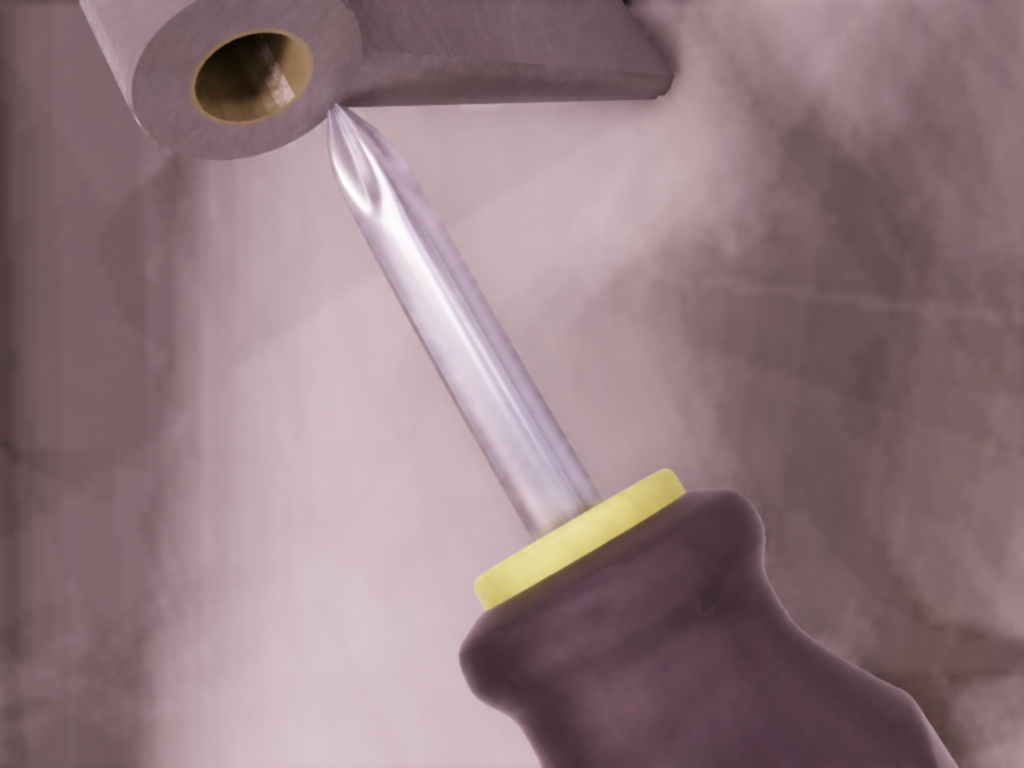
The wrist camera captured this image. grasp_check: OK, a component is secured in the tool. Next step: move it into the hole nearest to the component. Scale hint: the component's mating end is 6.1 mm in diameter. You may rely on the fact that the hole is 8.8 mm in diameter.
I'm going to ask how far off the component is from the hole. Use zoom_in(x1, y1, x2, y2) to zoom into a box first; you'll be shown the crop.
zoom_in(100, 0, 510, 410)
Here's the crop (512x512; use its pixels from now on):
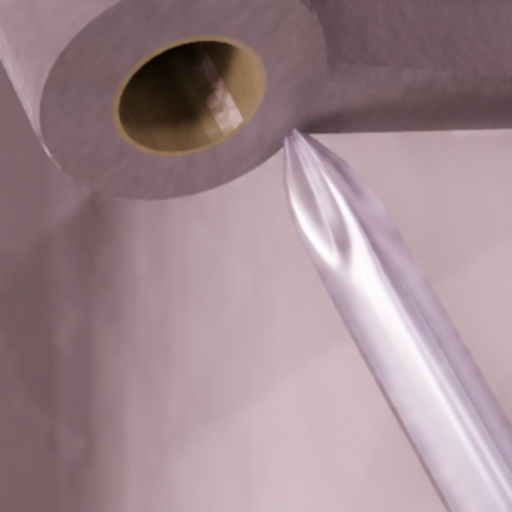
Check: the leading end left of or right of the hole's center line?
right
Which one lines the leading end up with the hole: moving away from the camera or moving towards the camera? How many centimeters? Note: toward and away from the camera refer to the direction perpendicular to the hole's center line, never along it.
0.66 cm towards
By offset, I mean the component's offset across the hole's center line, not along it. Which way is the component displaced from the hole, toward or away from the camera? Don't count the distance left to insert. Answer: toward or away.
away
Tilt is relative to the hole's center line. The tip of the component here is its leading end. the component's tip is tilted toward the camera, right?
yes
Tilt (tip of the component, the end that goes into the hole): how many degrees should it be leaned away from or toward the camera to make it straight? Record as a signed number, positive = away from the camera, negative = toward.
3°
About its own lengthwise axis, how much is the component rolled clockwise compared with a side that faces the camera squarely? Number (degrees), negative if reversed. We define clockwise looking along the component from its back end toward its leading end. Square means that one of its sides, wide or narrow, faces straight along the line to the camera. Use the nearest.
-27
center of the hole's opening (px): (192, 99)
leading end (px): (294, 136)
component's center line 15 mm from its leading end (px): (398, 322)
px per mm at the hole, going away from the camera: 11.7
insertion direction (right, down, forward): [-0.48, -0.84, 0.25]
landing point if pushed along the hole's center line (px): (289, 127)
